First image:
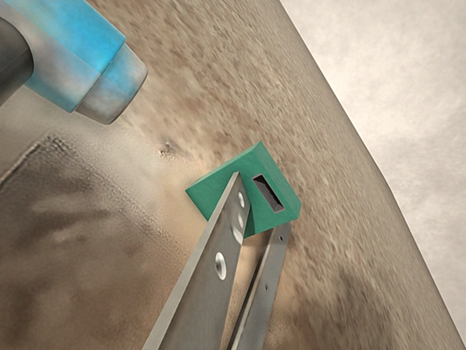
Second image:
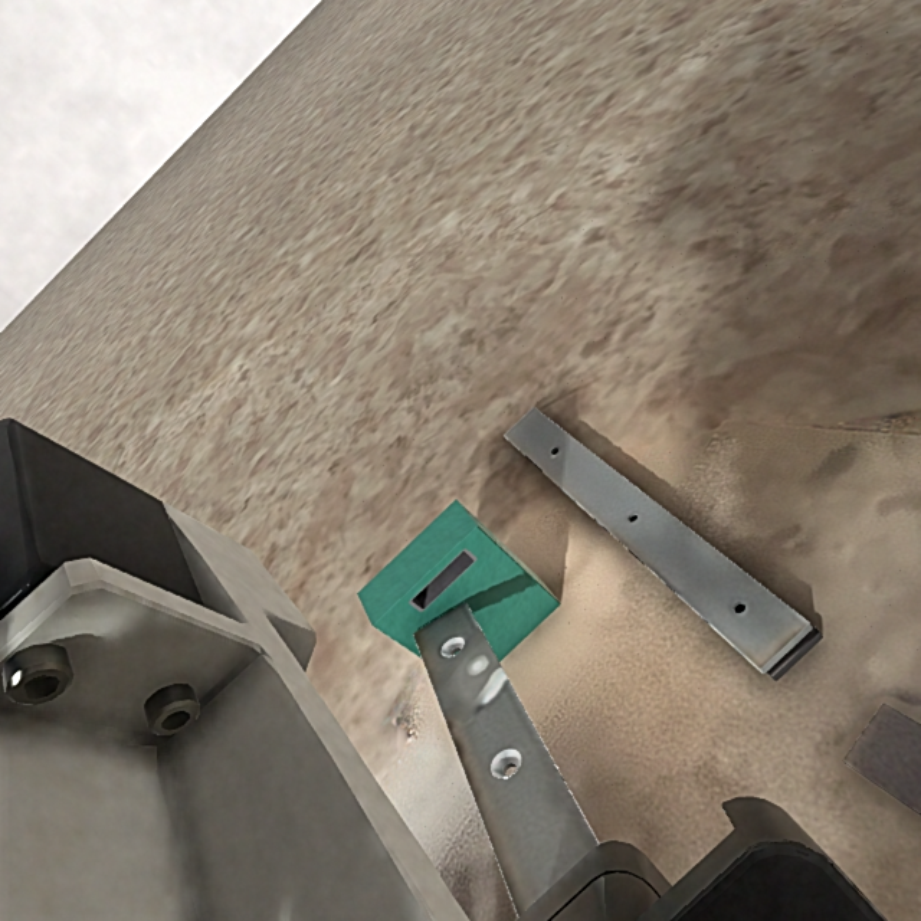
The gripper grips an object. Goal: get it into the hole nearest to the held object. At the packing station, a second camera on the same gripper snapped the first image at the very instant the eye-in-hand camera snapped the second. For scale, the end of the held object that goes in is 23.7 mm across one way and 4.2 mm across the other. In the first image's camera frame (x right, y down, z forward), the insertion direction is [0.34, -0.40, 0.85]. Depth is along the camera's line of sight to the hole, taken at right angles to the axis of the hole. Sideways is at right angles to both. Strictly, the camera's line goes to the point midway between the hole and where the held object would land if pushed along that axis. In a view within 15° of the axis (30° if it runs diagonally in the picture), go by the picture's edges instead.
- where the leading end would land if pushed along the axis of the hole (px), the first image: x=243, y=186
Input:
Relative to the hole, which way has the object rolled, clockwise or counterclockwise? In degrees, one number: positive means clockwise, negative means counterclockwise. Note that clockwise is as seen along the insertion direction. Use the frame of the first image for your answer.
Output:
+15.5
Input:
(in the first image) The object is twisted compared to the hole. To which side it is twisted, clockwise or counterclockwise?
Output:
Clockwise
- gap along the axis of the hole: 2.6 mm
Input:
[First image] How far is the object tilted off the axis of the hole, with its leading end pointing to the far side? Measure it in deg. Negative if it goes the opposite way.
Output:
+11.9
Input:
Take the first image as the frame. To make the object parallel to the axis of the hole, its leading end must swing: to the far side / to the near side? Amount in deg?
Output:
near side, 11.9 deg
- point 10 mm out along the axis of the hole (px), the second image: x=453, y=596
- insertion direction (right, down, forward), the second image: [-0.40, -0.44, 0.80]
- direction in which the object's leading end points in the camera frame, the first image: [0.15, -0.29, 0.94]
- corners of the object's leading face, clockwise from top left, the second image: x=412, y=633, x=466, y=601, x=470, y=609, x=417, y=641
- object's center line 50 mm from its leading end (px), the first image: x=229, y=224
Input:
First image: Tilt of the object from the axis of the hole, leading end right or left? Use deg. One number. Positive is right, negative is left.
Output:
-6.9
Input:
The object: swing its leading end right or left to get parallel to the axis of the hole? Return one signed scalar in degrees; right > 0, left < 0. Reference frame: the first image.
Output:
+6.9
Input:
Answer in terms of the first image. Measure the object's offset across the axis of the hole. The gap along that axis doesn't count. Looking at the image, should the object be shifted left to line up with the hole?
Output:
No
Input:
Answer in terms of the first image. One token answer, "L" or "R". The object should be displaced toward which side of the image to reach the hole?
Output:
R
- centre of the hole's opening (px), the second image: x=443, y=580
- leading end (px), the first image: x=242, y=188
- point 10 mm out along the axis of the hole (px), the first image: x=264, y=201
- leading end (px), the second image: x=441, y=621
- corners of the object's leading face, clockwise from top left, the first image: x=233, y=172, x=239, y=170, x=250, y=203, x=244, y=204
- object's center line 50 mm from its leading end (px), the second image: x=477, y=700
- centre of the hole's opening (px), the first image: x=268, y=193
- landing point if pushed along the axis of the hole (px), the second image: x=439, y=617
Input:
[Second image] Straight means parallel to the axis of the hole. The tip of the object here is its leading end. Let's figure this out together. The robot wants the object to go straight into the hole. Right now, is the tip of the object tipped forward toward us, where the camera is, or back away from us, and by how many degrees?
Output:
Back away from us, 13.4 degrees.
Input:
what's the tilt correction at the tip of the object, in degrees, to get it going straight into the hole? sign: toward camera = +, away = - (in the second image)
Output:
+13.4°
